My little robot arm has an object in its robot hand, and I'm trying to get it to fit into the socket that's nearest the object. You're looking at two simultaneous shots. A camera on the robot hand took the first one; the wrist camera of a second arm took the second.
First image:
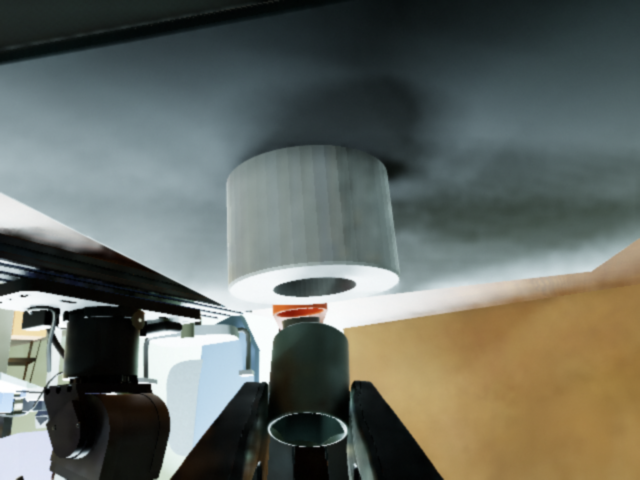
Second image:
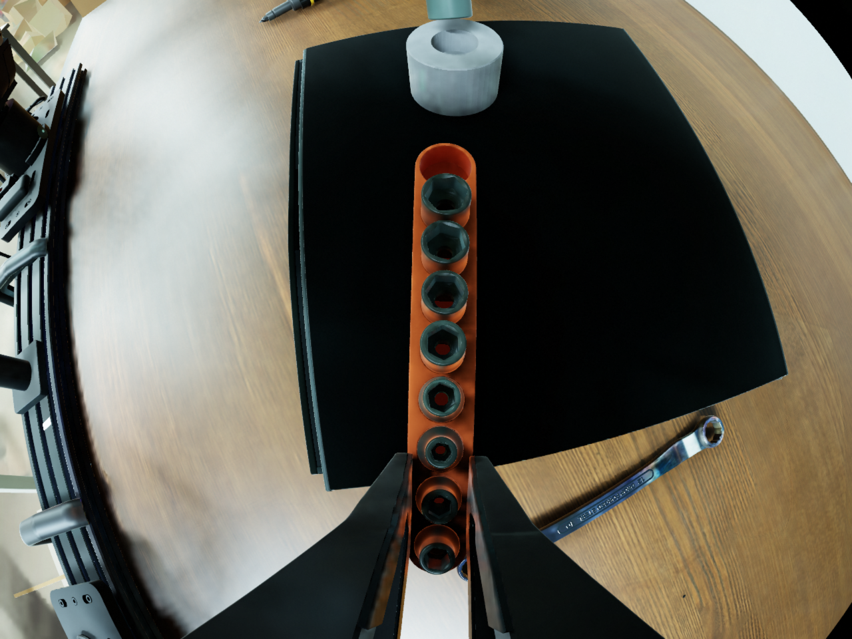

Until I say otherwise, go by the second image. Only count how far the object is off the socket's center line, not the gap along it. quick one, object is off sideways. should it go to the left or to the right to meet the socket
to the right

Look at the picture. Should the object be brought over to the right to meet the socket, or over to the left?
right

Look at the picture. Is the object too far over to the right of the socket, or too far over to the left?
left

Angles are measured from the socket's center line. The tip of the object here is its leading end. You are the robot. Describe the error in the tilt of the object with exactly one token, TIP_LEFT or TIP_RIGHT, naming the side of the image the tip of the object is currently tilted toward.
TIP_RIGHT

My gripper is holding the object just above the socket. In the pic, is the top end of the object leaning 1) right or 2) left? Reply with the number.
2

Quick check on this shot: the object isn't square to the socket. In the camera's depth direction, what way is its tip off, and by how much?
Toward the camera, 26°
